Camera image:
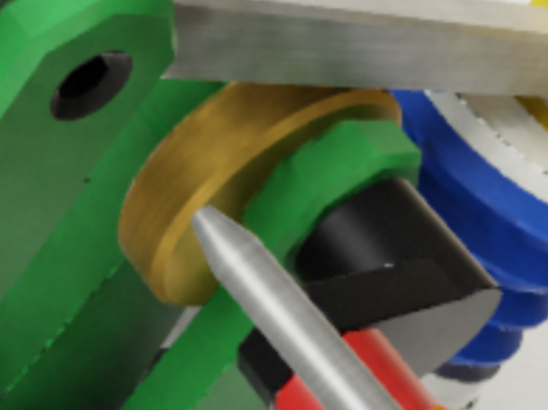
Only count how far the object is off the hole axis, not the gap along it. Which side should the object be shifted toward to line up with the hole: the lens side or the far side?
the lens side
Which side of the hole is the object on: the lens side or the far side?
the far side
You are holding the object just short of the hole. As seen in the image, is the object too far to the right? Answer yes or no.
Yes
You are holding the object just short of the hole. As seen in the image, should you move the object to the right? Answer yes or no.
No
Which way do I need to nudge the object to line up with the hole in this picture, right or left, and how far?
Left, 0.9 mm
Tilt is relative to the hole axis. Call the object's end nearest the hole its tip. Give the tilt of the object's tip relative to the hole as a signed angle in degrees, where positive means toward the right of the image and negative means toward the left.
-2°
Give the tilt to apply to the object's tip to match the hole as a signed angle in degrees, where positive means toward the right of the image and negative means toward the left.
+2°
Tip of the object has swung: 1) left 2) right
1
